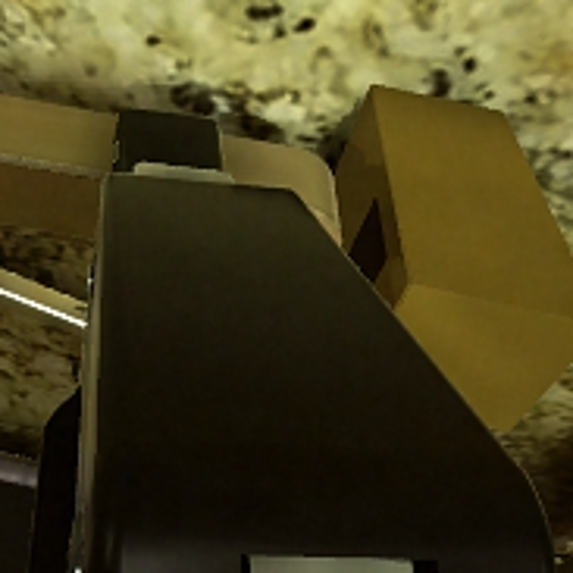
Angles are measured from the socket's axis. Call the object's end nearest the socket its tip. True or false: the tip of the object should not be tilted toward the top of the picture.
True

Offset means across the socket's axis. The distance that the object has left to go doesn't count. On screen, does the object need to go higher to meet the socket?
No

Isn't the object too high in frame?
Yes
